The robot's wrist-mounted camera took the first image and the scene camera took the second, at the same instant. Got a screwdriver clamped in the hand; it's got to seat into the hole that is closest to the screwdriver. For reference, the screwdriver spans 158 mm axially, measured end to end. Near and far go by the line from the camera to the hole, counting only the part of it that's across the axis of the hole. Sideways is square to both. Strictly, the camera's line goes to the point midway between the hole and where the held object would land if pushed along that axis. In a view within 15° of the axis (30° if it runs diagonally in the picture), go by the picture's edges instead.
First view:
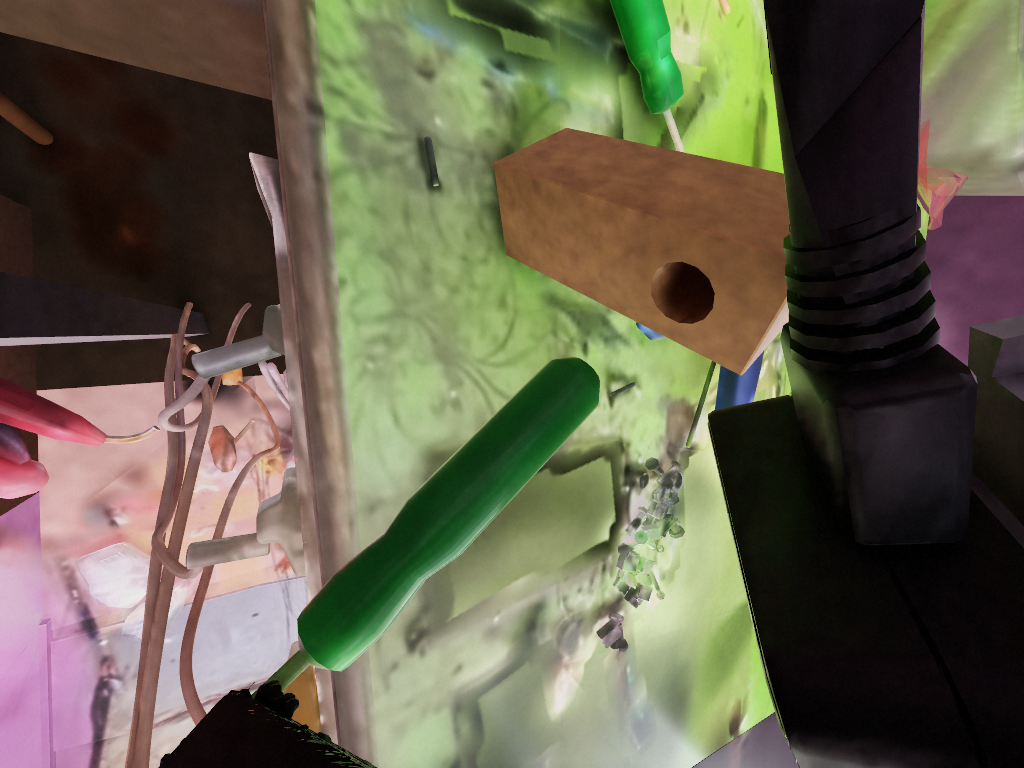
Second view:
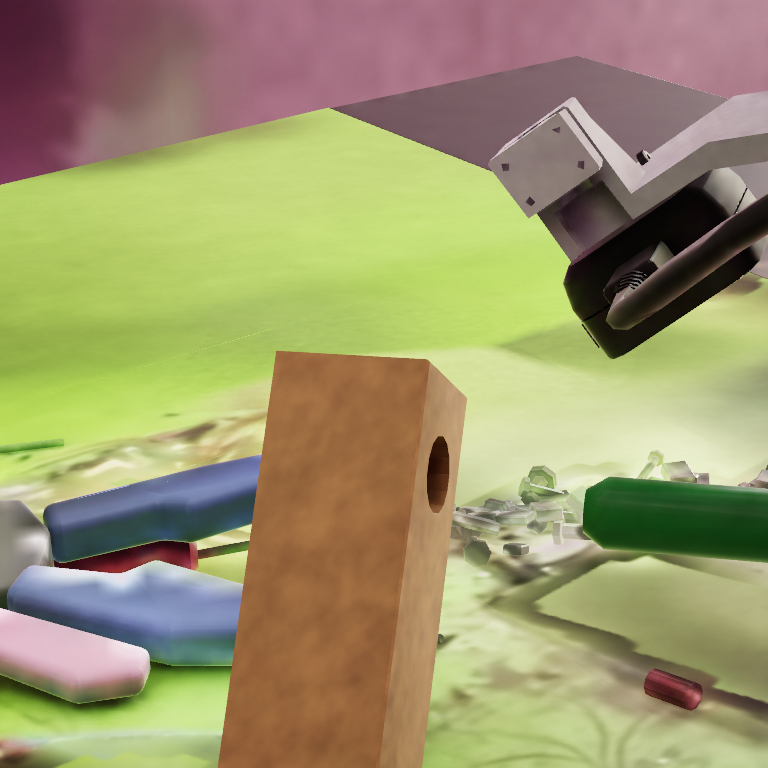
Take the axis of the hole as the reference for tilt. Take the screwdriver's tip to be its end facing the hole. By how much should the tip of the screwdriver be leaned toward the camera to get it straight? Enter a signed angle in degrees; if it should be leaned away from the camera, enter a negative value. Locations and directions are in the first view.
-5°
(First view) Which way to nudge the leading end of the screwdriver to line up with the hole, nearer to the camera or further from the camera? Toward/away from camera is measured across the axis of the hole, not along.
Nearer
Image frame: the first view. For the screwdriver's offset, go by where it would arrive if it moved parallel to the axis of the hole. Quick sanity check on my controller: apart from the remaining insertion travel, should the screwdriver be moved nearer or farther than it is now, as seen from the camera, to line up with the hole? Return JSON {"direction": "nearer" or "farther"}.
{"direction": "nearer"}
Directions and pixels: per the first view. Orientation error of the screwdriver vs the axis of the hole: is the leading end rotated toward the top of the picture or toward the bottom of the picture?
Up
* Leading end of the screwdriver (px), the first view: (584, 371)
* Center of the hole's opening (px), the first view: (680, 294)
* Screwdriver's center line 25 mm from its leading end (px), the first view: (517, 439)
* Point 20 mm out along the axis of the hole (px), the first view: (636, 333)
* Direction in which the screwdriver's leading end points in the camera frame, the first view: [0.70, -0.66, 0.28]
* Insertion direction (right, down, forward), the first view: [0.73, -0.58, 0.36]
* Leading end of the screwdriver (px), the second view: (584, 510)
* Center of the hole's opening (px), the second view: (438, 474)
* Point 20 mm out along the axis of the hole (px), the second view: (522, 480)
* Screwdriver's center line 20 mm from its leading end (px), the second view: (671, 517)
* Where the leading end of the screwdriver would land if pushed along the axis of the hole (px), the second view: (443, 500)
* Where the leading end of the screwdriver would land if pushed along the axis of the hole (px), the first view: (660, 306)
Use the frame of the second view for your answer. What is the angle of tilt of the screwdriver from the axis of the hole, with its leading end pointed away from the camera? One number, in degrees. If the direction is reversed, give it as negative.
-6
